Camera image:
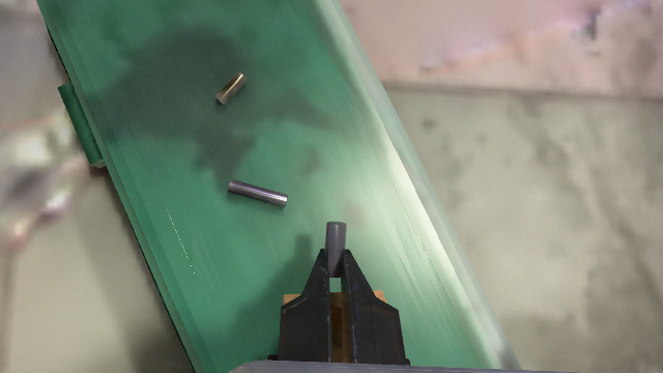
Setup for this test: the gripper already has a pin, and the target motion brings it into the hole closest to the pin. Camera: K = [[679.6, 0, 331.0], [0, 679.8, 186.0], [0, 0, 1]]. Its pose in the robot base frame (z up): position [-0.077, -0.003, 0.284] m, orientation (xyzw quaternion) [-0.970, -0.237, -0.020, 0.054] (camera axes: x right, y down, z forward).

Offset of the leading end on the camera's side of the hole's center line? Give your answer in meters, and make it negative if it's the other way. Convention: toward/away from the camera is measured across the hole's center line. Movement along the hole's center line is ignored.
-0.0082

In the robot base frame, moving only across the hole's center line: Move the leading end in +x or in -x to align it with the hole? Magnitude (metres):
+x, 0.0010 m

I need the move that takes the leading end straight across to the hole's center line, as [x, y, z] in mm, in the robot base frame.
[1.0, -4.3, 6.8]

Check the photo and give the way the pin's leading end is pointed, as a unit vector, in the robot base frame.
[0.40, -0.88, -0.25]

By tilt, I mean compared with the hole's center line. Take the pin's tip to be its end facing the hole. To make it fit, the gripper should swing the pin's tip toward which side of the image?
Left

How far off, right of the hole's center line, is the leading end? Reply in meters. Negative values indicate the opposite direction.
0.0002

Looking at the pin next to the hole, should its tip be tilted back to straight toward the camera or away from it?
Its tip should be tilted back away from the camera.

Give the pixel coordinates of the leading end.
(333, 275)

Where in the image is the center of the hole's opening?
(328, 316)

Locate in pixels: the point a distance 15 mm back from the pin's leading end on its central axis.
(336, 224)

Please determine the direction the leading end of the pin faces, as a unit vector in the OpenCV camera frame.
[-0.06, 0.99, 0.16]

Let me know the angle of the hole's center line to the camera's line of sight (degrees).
52°

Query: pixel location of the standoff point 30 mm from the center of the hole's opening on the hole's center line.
(337, 224)

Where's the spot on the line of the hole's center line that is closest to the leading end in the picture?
(330, 292)

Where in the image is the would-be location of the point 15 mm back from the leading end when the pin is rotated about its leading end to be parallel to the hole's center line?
(337, 230)

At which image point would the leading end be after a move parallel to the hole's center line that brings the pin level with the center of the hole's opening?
(330, 299)
